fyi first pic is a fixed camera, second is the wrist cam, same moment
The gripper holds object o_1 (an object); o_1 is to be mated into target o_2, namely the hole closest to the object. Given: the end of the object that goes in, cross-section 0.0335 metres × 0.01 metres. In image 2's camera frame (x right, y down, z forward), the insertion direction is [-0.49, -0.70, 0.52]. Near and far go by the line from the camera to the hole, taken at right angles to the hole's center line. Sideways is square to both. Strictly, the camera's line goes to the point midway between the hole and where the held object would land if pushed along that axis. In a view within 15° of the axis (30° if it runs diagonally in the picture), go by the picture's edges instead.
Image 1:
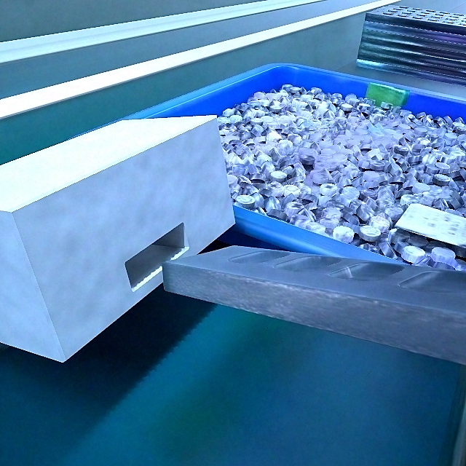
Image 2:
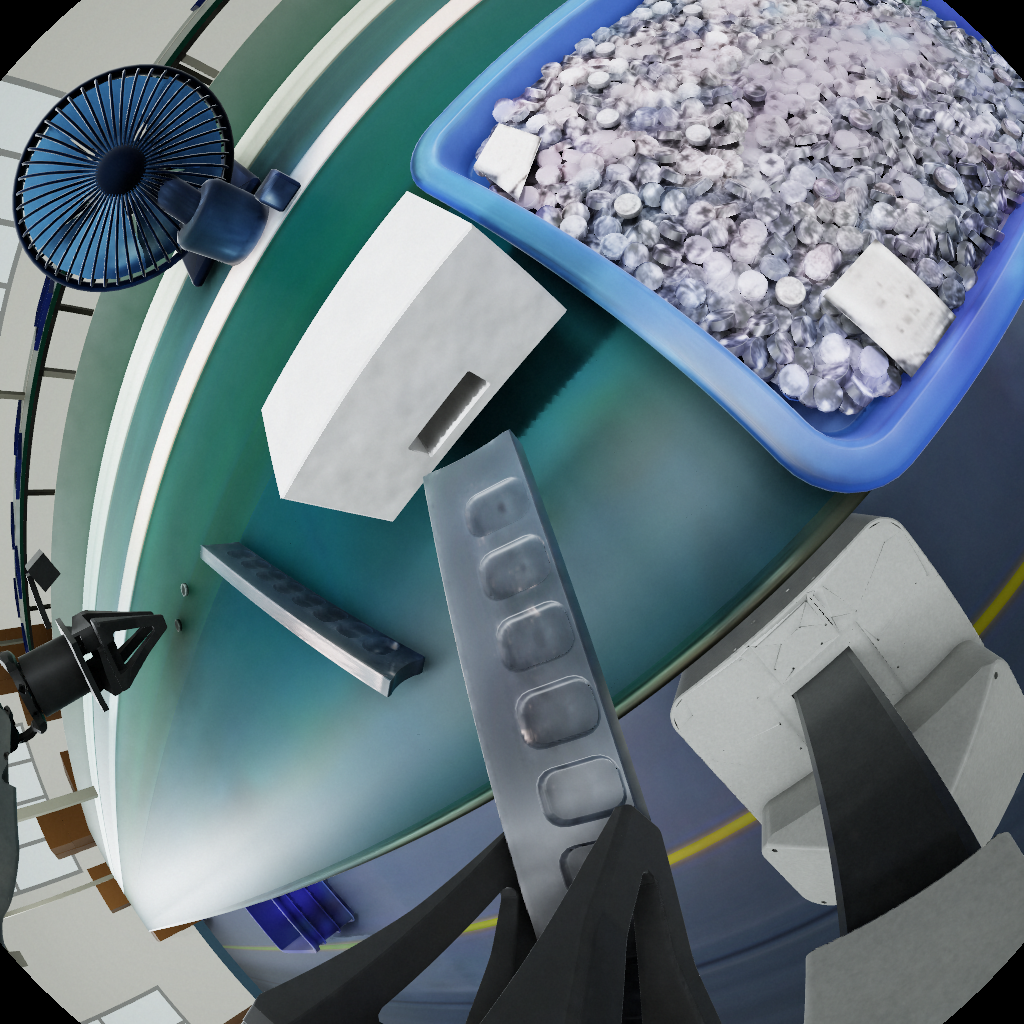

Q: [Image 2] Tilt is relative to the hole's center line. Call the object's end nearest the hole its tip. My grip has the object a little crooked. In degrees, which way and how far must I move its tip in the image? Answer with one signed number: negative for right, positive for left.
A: 15°
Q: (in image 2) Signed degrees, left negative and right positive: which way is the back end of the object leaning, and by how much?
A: -15°
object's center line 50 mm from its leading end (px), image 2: (509, 598)
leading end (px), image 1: (200, 266)
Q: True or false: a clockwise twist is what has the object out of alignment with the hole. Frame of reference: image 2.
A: True
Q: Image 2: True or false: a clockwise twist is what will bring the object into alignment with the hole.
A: False
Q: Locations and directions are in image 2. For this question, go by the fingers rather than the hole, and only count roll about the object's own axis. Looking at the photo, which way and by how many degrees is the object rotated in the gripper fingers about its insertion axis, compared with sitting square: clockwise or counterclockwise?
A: clockwise, 16°
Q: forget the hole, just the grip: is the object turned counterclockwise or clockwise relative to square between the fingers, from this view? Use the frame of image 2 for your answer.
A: clockwise
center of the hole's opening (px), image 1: (159, 255)
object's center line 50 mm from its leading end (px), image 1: (313, 285)
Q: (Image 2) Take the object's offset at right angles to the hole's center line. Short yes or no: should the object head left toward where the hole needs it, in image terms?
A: No
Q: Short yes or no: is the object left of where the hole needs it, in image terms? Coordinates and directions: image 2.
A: Yes
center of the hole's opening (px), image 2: (448, 416)
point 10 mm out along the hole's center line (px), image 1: (180, 257)
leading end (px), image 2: (471, 460)
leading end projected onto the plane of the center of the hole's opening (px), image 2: (445, 422)
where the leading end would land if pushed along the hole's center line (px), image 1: (155, 260)
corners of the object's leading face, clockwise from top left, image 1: (160, 261), (234, 245), (235, 270), (163, 291)
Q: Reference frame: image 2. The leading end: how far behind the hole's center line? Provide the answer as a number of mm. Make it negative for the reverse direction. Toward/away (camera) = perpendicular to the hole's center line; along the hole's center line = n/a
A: 1.8
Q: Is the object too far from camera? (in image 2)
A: Yes
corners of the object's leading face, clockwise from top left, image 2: (421, 476), (509, 427), (522, 444), (438, 489)
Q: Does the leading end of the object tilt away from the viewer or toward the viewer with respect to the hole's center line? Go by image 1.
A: away
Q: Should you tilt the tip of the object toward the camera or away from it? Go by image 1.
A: toward
